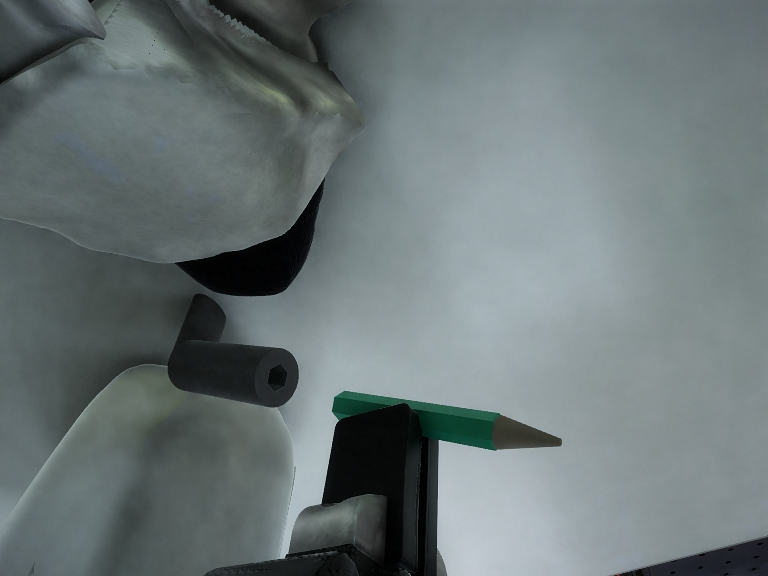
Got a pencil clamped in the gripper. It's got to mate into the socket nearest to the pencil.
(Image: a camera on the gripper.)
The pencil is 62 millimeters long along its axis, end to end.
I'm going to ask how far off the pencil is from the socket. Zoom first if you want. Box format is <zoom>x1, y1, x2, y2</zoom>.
<zoom>180, 300, 400, 520</zoom>
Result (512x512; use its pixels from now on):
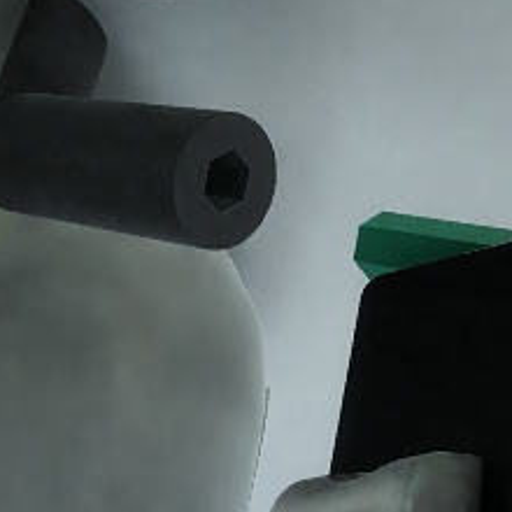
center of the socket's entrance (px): [227, 181]
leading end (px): [373, 245]
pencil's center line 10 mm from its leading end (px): [438, 256]
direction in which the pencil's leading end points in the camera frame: [-0.80, 0.01, 0.60]
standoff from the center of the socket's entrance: 34.8 mm
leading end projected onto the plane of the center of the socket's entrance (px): [183, 212]
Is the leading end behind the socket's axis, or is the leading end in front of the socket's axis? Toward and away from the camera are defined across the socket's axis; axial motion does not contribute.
in front
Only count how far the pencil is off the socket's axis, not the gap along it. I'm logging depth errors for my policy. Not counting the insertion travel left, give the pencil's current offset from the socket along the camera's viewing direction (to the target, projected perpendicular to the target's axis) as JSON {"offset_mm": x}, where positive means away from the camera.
{"offset_mm": -6.8}
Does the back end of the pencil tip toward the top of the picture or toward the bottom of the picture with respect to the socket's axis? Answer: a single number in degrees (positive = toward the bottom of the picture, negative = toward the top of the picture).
-0.1
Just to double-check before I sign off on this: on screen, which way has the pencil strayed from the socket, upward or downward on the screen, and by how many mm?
Downward, 5.2 mm
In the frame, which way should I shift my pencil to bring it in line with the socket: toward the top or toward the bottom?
top
